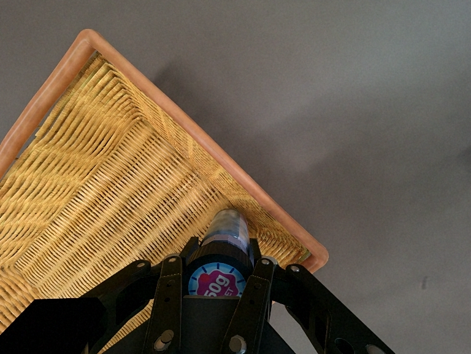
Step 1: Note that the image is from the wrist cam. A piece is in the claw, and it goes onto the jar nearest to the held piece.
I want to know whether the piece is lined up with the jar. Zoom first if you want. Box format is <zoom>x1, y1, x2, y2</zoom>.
<zoom>140, 190, 270, 320</zoom>
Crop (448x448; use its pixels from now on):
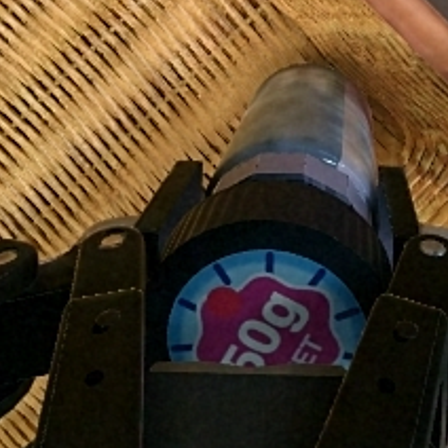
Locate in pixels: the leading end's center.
(275, 288)
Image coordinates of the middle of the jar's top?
(282, 259)
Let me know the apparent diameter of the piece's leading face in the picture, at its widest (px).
236 px
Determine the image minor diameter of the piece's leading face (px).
210 px
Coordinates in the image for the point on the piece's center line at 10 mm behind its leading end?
(269, 326)
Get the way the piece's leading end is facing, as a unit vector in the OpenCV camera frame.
[0.02, -0.14, 0.99]
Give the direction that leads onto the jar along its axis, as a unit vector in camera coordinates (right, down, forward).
[0.06, -0.12, 0.99]
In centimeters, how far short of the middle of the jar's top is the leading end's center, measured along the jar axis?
1.22 cm
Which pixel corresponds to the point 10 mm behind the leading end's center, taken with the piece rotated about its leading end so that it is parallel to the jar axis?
(267, 325)
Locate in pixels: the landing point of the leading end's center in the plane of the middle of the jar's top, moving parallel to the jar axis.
(283, 250)
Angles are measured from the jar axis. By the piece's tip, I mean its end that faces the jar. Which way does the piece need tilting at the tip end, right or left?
Right
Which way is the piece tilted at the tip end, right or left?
Left
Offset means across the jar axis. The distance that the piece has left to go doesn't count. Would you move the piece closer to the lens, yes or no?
No
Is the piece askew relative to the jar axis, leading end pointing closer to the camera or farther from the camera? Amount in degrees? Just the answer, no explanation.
Closer, 1 degree
